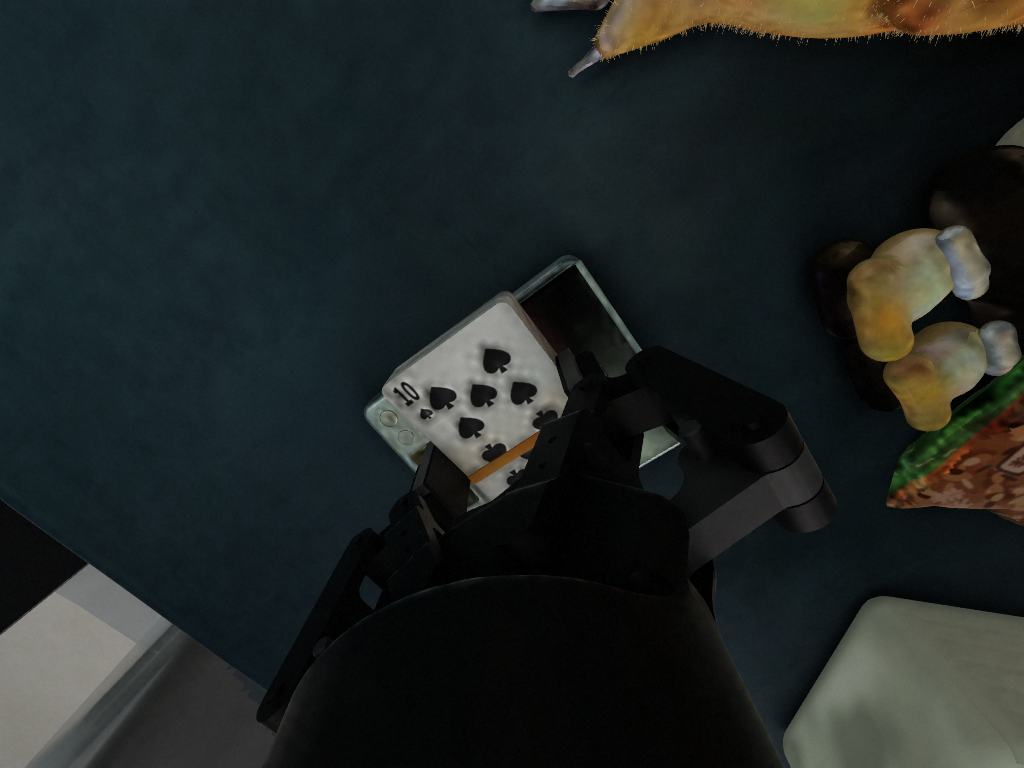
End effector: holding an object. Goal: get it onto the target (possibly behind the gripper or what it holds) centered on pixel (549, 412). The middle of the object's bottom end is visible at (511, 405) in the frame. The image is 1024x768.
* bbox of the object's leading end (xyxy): [388, 285, 618, 497]
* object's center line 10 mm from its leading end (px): (513, 418)
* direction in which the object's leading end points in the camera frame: [-0.09, -0.48, 0.87]
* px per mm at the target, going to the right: 2.2
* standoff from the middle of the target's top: 16.3 mm
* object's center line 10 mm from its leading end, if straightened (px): (510, 414)
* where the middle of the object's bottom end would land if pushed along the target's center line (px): (512, 391)
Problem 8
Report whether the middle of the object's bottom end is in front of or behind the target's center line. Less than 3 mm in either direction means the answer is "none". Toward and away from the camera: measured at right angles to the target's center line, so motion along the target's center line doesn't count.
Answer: in front
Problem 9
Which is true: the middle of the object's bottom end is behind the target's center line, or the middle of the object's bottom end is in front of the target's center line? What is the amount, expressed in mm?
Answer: in front, 10.8 mm
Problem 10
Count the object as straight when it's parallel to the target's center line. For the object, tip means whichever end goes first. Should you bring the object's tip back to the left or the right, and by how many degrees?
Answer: The right, 7°
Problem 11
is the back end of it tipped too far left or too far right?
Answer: right
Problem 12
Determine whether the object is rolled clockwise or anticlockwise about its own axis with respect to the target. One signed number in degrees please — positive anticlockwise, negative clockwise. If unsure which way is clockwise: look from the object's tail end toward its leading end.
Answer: -1
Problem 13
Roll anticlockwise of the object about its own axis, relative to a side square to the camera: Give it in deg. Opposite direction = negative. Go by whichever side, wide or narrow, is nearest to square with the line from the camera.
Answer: 27
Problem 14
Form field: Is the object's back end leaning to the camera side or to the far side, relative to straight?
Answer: The back end leans 9° to the far side.
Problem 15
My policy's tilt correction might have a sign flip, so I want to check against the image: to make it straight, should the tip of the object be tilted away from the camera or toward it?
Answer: The tip should be tilted away from the camera.
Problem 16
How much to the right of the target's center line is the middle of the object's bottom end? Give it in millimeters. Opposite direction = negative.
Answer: -17.0
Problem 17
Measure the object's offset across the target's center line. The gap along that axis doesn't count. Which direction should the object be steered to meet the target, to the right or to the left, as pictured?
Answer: It should be steered to the right.
